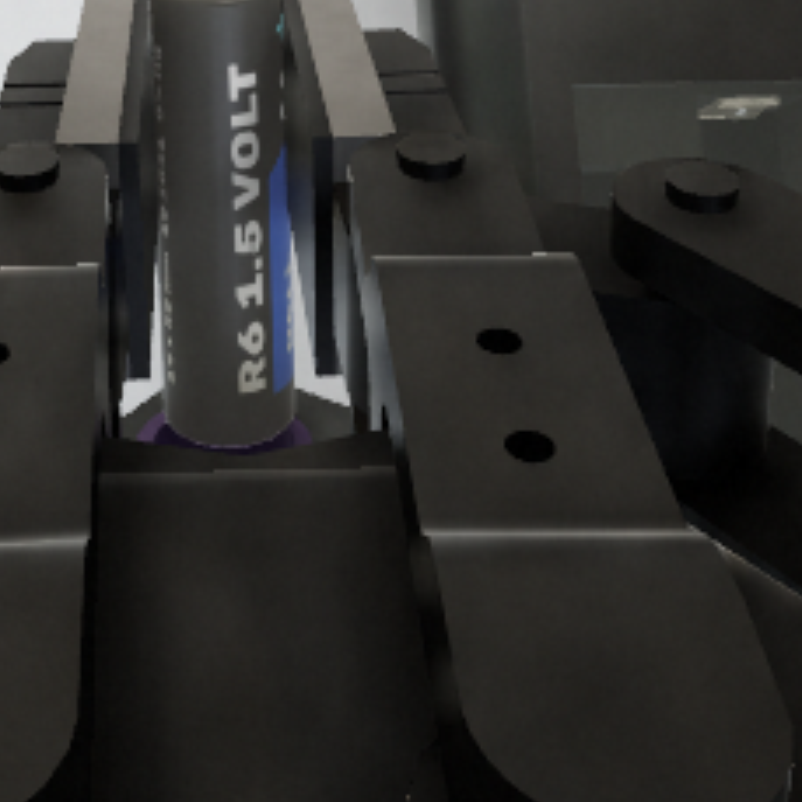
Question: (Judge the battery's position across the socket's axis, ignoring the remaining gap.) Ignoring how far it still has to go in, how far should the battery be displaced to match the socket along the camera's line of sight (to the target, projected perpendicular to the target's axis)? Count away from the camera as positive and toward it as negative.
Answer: -3.9 mm

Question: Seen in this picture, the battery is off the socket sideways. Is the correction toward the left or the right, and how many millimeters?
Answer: Toward the left, 0.7 mm

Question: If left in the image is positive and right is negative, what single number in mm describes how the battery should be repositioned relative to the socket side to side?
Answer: +0.7 mm
